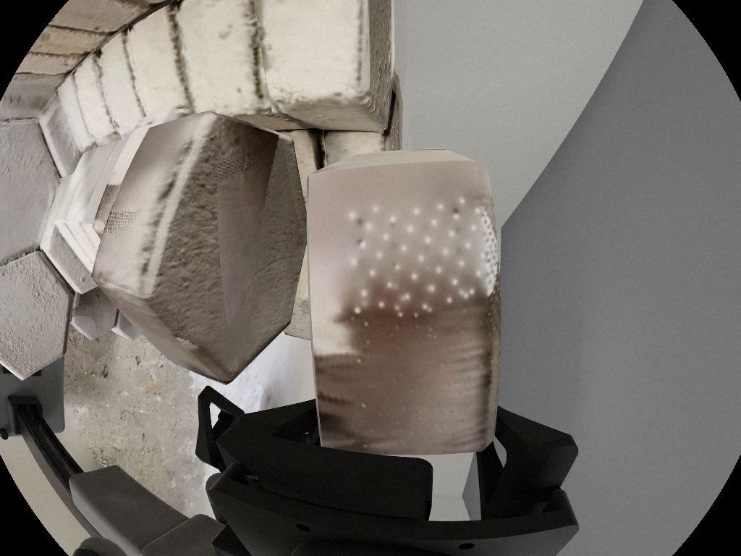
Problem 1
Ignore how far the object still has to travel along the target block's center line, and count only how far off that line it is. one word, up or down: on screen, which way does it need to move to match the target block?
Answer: up
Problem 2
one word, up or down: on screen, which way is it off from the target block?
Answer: down
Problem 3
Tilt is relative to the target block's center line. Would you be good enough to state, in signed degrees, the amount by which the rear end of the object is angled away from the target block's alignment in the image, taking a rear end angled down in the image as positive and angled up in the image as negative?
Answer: -10°
